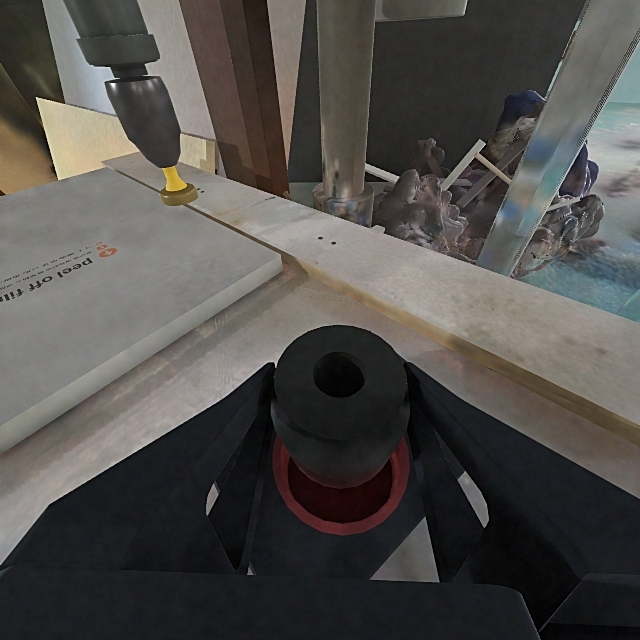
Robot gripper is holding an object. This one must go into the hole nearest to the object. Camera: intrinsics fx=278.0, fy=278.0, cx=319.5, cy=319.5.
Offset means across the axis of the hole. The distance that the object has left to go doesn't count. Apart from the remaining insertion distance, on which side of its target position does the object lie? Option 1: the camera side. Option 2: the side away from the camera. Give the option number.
2
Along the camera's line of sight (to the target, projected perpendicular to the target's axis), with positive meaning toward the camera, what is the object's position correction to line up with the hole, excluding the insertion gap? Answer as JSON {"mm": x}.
{"mm": 9}
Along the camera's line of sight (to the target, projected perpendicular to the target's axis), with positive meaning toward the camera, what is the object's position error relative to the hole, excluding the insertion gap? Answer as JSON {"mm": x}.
{"mm": -9}
